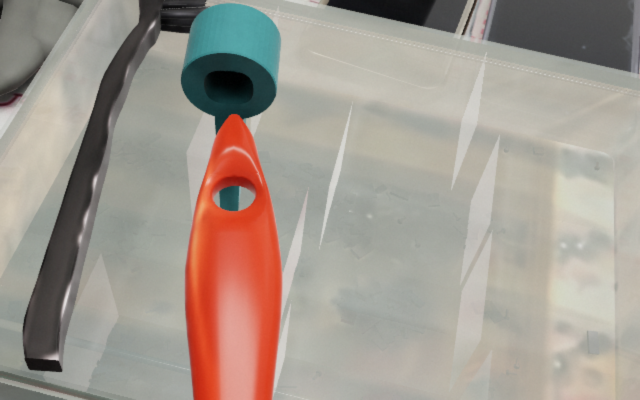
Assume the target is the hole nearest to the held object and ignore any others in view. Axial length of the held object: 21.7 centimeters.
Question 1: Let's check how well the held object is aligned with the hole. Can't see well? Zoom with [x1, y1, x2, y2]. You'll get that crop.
[90, 0, 310, 220]
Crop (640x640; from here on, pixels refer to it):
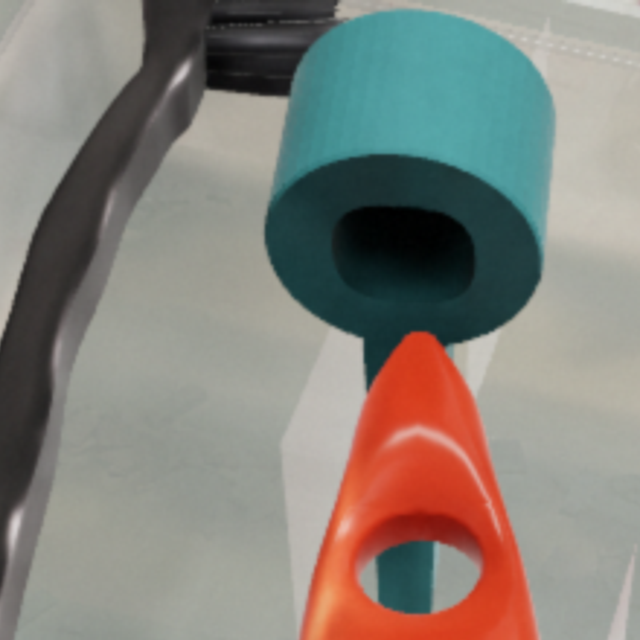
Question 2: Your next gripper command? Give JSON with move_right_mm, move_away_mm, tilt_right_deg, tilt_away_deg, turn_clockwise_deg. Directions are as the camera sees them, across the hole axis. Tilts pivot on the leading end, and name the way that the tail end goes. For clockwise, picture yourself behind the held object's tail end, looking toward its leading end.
{"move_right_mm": -2.6, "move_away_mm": -6.5, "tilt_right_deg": -5, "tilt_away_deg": 1, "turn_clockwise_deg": 0}
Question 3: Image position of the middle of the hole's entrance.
(403, 255)
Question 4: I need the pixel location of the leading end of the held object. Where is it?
(420, 343)
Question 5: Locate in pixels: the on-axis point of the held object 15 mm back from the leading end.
(420, 470)
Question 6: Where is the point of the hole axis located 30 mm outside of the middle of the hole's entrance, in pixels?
(366, 516)
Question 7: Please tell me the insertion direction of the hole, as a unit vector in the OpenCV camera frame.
[0.03, -0.81, 0.58]
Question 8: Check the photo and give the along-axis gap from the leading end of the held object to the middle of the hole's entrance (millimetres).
4.6
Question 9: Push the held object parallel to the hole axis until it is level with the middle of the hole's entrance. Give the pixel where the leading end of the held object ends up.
(425, 307)
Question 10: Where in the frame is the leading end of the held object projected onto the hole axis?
(398, 292)
